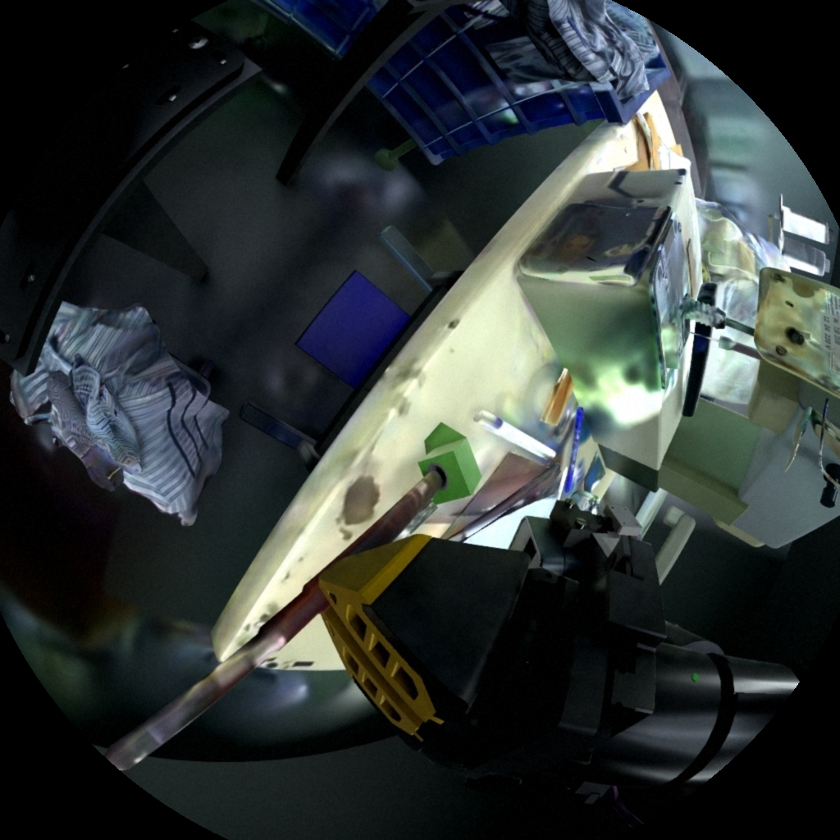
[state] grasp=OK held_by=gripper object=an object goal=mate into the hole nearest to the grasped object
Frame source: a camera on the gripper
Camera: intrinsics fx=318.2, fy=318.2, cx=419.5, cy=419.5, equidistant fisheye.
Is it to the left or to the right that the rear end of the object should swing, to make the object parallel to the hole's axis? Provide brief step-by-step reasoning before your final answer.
Leading end at (437, 477)
50 mm back along its center line: (398, 517)
If it were straight, that would be at (405, 512)
The difference has a component of 6.9 px to the left
At about 1.89 px/mm, that's 6.9 / 1.89 = 3.7 mm
Its rear end leans asin(3.7 / 50) = 4° that way, so its leading end points to the right
Final answer: right
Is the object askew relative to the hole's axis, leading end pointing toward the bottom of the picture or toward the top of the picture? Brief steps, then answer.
Leading end at (437, 477)
50 mm back along its center line: (398, 517)
If it were straight, that would be at (405, 512)
The difference has a component of 6.5 px toward the bottom of the picture
At about 1.77 px/mm, that's 6.5 / 1.77 = 3.7 mm
Its rear end leans asin(3.7 / 50) = 4° that way, so its leading end points toward the top of the picture
Final answer: up
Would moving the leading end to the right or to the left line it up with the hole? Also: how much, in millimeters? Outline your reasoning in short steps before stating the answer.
Leading end at (437, 477), hole at (437, 476)
Gap along the axis ≈ 2.2 mm
Pushed straight in, it lands at (438, 476)
Its miss has a component of 0.3 px to the right
Scale that way ≈ 1.52 px/mm
Offset = 0.3 / 1.52 = 0.2 mm
Final answer: 0.2 mm left
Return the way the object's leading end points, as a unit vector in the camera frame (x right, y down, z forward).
[0.43, -0.24, 0.87]
